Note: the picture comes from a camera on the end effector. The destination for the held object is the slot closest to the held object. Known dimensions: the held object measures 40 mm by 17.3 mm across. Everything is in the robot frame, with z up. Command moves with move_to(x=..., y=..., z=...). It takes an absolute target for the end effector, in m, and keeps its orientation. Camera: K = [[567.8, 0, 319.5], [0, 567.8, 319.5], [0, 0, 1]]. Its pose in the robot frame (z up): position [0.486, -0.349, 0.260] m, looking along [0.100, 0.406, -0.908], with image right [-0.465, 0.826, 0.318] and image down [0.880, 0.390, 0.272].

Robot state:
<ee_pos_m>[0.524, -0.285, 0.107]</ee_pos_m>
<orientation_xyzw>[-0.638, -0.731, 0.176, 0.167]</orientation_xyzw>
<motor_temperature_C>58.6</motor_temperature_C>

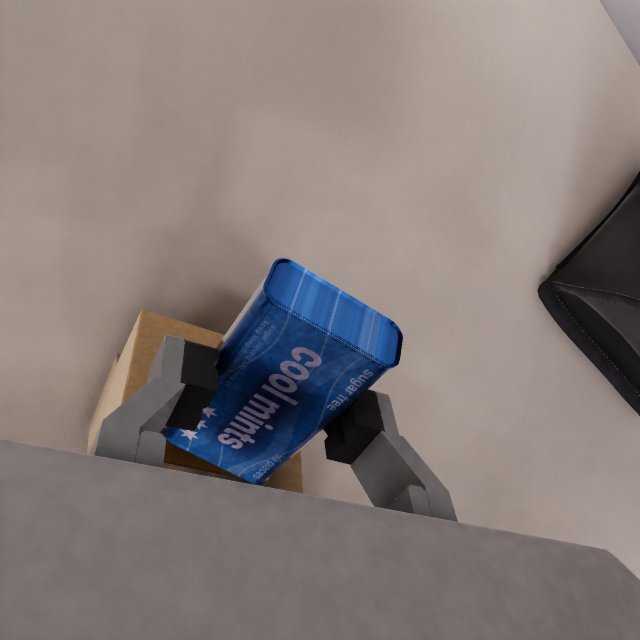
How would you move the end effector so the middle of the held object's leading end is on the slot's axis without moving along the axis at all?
move_to(x=0.525, y=-0.289, z=0.108)
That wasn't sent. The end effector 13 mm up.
move_to(x=0.524, y=-0.285, z=0.120)
